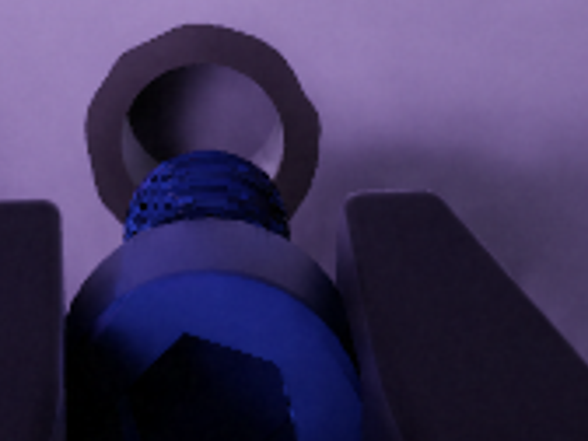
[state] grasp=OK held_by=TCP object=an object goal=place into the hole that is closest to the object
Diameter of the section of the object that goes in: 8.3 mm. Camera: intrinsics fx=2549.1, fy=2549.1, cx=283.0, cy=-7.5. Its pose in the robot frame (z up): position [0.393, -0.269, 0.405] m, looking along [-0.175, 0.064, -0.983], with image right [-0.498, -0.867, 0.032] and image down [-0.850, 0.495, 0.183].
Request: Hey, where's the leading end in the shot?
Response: (206, 224)
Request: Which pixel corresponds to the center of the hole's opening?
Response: (202, 142)
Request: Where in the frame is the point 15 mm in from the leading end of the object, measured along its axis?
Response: (207, 312)
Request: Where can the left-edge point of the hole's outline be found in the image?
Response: (120, 143)
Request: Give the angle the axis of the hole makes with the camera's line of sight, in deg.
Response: 13.9
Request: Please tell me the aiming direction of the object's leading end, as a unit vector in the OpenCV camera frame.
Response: [-0.03, -0.17, 0.98]
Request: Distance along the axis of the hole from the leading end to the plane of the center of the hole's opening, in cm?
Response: Unclear from nearly end-on: about 0.30 to 1.70 cm. A side view would settle it.
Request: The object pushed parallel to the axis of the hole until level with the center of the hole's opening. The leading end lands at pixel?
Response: (206, 172)
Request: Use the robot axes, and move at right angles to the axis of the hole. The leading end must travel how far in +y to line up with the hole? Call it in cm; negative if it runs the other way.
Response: -0.07
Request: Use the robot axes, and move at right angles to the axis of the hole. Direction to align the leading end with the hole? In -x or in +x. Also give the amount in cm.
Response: 0.15 cm +x
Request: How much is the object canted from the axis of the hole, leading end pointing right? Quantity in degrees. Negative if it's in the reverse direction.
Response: 0.1
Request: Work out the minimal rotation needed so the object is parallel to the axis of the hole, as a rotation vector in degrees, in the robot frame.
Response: [0, -1, 0]
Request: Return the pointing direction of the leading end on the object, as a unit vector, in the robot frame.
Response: [-0.01, 0.00, -1.00]
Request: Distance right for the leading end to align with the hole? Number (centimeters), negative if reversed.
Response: -0.02
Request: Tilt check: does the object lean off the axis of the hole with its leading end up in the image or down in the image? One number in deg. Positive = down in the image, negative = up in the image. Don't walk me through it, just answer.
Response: 0.7
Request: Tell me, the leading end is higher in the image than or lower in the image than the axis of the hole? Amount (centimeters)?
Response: 0.17 cm lower
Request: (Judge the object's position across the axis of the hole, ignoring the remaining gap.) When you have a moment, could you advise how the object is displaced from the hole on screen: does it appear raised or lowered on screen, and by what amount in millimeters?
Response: Lowered, 1.7 mm
